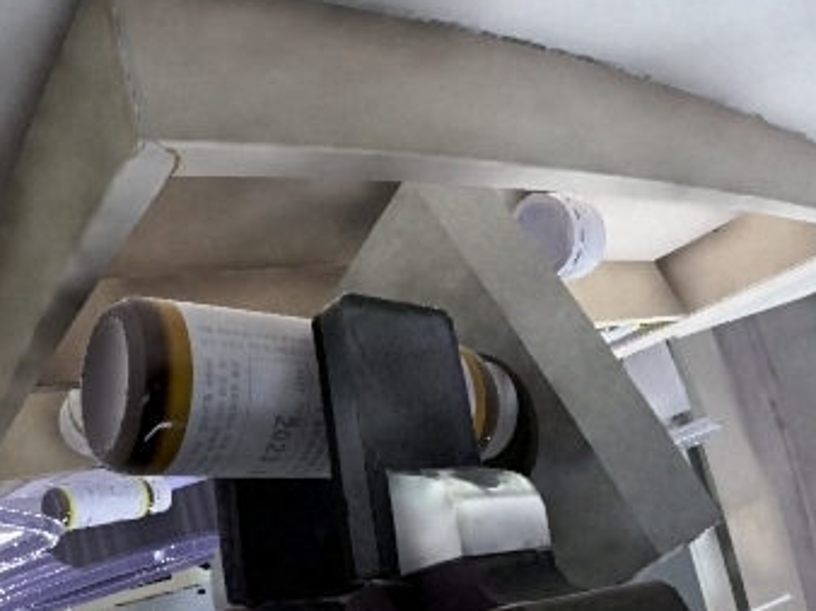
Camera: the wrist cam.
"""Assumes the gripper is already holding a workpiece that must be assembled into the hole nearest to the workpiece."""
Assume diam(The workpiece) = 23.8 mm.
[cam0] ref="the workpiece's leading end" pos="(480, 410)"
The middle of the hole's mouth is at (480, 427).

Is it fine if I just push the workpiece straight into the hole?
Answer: No. Tilt the workpiece's rear end 11° toward the bottom of the picture and 2° away from the viewer, pivoting on its leading end. Shift the workpiece 3.2 mm toward the bottom of the picture and 6.1 mm away from the viewer. Then push it straight in.
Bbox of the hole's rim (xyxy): [435, 363, 530, 490]
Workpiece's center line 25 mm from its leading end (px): (375, 403)
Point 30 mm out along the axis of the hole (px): (359, 455)
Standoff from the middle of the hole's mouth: 5.4 mm
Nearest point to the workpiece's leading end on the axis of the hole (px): (461, 432)
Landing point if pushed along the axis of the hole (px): (499, 406)
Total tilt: 11°
